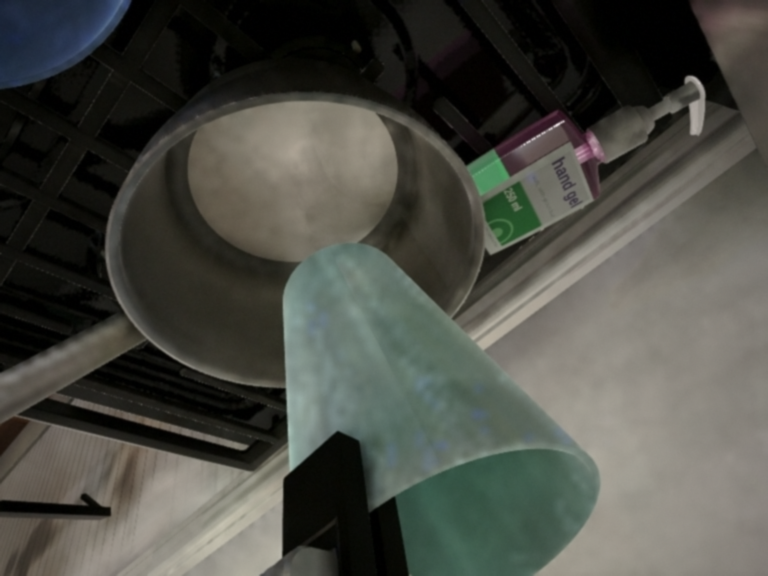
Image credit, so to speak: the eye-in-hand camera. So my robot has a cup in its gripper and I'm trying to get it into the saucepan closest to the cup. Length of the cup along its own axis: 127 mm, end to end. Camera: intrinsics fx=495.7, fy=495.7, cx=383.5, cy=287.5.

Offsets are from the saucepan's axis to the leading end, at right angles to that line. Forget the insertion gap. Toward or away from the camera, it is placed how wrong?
Too much toward the camera
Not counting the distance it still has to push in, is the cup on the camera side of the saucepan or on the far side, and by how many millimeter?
On the camera side, 12.8 mm.
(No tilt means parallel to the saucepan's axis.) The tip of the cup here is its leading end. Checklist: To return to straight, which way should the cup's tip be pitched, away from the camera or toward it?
The tip should be pitched 6° toward the camera.
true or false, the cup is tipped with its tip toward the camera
false
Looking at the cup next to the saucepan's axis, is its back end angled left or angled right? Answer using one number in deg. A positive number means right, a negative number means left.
+7
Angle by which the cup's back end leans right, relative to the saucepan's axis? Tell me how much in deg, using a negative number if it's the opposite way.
+7
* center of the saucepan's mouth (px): (310, 275)
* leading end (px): (341, 292)
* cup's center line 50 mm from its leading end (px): (373, 363)
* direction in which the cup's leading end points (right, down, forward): [-0.32, -0.55, 0.77]
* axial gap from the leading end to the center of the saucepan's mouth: 3.04 cm
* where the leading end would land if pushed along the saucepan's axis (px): (333, 252)
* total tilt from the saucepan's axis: 10°
